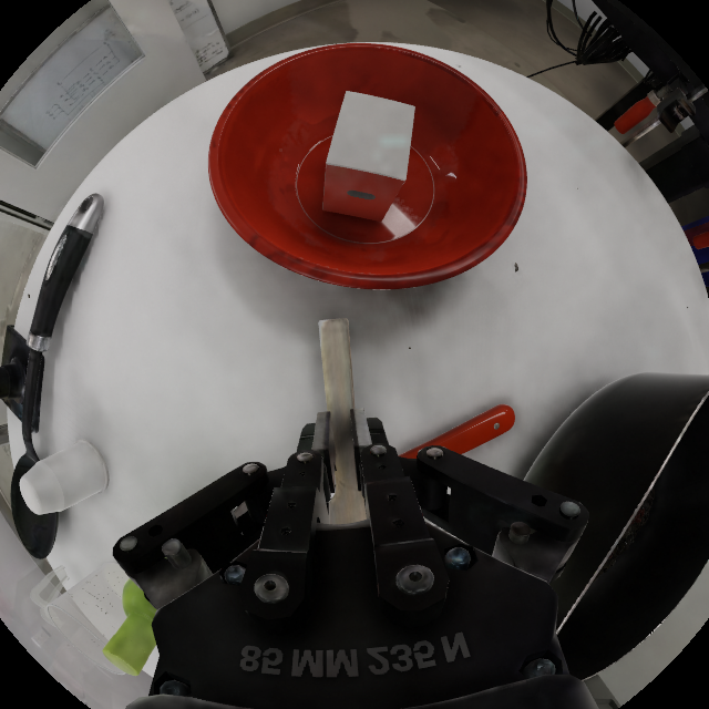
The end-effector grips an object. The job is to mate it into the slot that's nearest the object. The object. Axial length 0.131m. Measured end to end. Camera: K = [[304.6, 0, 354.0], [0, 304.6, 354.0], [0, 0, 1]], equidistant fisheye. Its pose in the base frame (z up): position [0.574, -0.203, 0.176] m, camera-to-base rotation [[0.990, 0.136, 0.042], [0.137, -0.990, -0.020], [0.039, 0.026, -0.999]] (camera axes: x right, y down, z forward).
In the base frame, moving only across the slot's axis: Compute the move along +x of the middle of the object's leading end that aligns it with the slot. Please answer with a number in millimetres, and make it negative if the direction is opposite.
+2.5
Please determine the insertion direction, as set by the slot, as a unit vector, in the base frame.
[0.03, 1.00, 0.00]
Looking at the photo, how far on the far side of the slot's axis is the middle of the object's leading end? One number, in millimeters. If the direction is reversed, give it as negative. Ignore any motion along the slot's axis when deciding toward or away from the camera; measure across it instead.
-1.6
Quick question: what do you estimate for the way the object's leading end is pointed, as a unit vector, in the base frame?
[-0.22, 0.97, 0.01]
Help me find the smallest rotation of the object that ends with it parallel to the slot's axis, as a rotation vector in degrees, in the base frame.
[-1, 0, -14]
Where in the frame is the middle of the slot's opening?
x=361, y=195
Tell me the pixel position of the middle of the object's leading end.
x=333, y=319
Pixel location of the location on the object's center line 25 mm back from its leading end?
x=337, y=373
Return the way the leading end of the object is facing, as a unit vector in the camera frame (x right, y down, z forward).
[-0.09, -1.00, -0.04]
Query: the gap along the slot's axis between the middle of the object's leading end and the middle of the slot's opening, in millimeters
65.7
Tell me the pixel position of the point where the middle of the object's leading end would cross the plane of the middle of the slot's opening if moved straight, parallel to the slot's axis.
x=356, y=192
